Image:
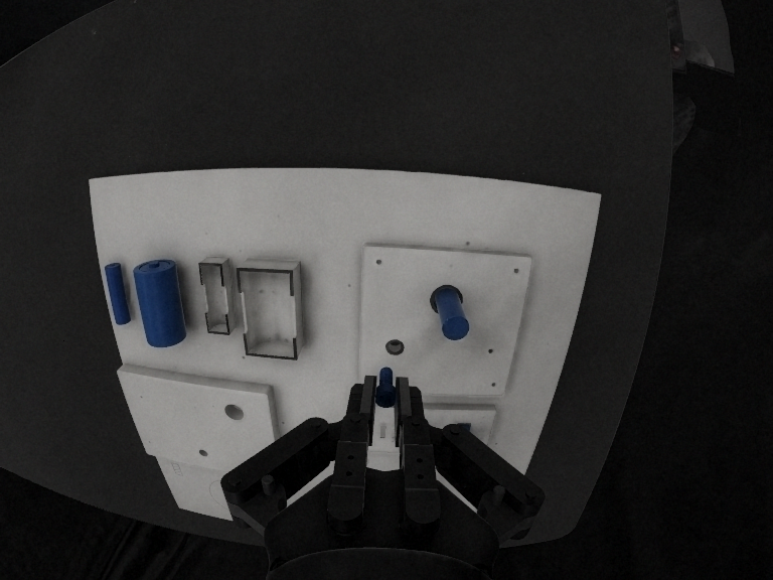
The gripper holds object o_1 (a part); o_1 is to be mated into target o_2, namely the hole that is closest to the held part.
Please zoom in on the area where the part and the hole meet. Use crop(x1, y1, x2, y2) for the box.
crop(350, 320, 460, 430)
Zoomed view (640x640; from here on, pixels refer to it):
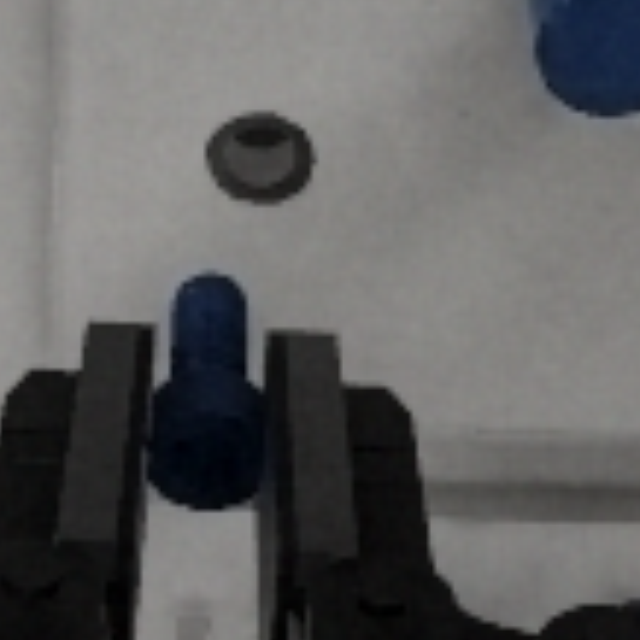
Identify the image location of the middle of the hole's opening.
[260, 159]
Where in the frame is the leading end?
[210, 303]
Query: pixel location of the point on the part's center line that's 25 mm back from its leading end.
[207, 446]
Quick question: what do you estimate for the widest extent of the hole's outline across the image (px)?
73 px
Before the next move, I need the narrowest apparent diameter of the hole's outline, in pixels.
63 px
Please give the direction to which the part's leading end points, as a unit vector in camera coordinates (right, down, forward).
[0.01, -0.37, 0.93]
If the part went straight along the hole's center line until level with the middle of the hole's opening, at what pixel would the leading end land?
[218, 146]
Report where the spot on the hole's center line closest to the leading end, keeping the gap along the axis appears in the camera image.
[257, 317]
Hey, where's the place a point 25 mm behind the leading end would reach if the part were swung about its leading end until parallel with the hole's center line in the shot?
[203, 446]
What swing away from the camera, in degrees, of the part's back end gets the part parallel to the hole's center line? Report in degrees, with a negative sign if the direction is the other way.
0.1
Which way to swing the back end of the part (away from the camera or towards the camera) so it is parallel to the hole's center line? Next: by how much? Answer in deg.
Away, 0.1°
